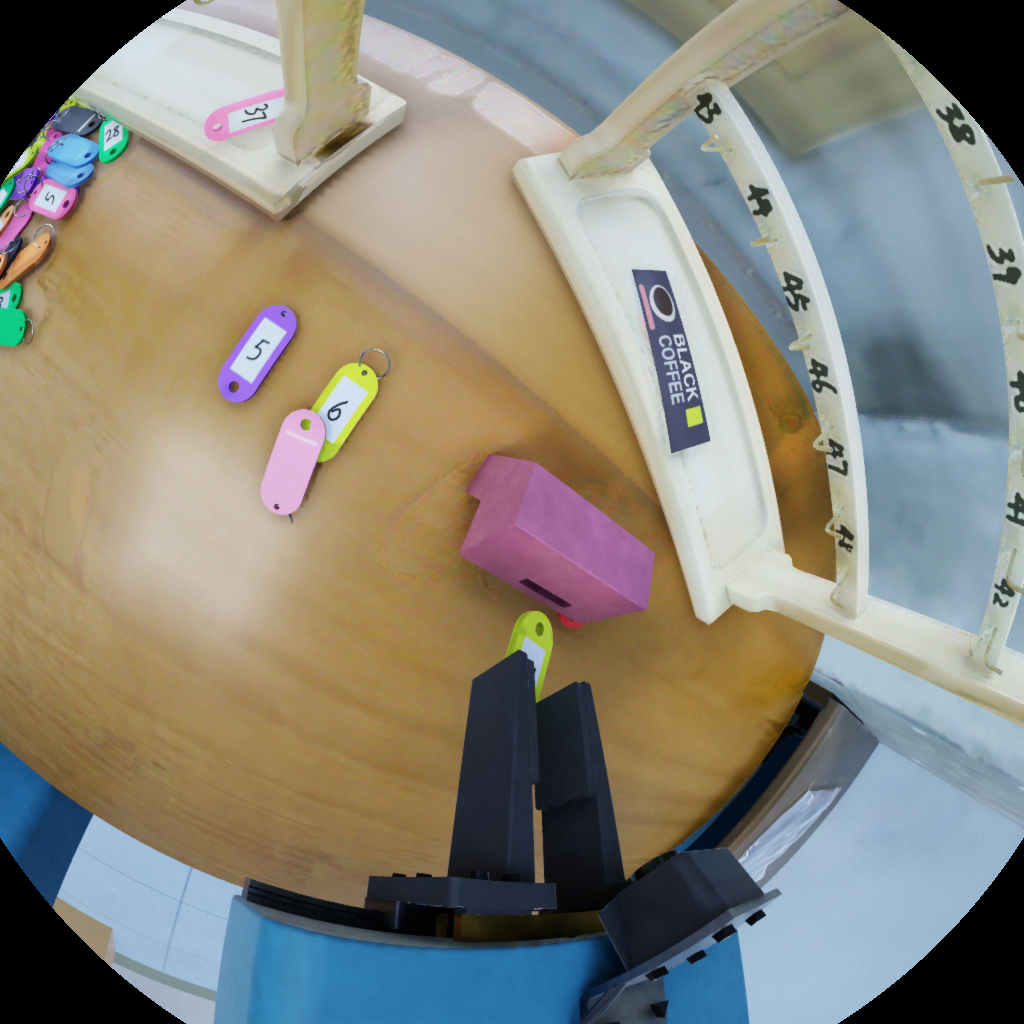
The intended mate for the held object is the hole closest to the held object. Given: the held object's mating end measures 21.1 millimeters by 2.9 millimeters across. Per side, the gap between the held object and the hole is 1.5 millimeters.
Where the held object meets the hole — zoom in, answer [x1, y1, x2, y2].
[510, 560, 630, 680]
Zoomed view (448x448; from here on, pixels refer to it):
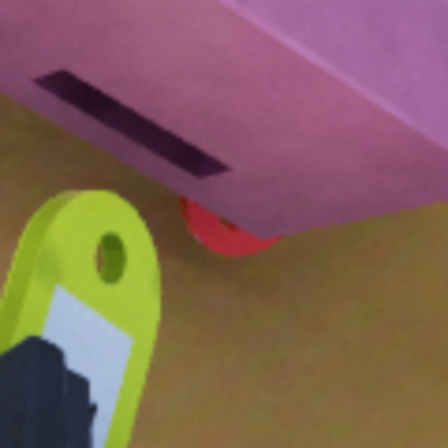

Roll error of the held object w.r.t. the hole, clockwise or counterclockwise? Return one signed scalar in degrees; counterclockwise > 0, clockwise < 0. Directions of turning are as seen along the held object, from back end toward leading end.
-17

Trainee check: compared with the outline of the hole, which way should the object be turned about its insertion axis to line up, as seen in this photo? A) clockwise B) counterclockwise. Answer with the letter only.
B

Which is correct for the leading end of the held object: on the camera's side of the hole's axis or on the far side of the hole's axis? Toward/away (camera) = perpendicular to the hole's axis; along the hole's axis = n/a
camera's side

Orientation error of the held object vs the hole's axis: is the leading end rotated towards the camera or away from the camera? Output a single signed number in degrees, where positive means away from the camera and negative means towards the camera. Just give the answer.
1

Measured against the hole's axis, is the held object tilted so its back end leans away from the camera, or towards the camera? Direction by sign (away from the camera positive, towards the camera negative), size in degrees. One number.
-1
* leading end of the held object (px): (114, 201)
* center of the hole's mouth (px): (134, 126)
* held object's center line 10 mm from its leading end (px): (90, 291)
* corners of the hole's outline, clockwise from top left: (29, 80), (63, 68), (234, 169), (198, 178)
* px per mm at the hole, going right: 9.4
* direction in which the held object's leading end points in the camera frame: [0.27, -0.78, 0.57]
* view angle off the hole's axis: 66°
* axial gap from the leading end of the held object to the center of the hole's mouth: 9.9 mm
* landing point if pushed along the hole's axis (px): (139, 116)
